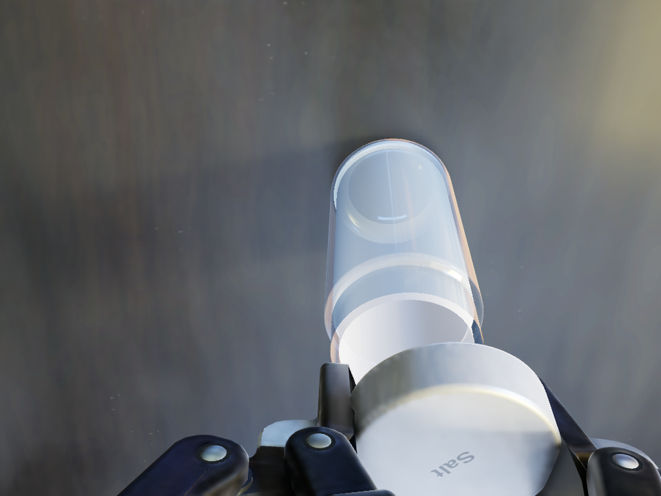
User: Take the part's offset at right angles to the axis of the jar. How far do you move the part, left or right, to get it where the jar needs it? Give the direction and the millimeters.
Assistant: 7.3 mm left
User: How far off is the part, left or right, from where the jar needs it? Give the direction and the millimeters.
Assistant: 7.3 mm right
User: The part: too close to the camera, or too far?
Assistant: Too close
